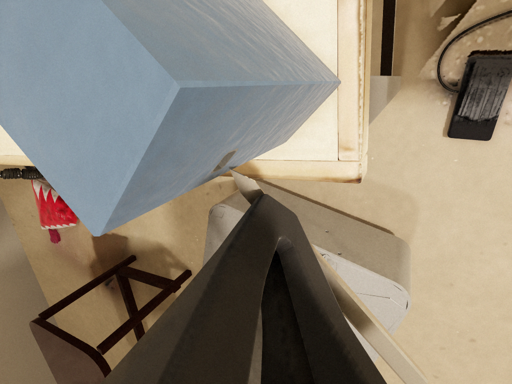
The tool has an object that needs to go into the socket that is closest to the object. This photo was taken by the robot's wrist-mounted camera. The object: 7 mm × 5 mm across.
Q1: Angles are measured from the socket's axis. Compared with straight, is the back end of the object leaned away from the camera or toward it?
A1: Away from the camera

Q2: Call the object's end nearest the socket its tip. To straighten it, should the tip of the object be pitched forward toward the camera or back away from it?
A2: The tip should be pitched back away from the camera.

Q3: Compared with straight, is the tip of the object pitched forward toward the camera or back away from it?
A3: The tip is pitched forward toward the camera.

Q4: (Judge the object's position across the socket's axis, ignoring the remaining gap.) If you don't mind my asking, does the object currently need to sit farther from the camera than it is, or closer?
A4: closer

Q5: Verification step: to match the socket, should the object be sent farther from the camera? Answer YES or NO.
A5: NO
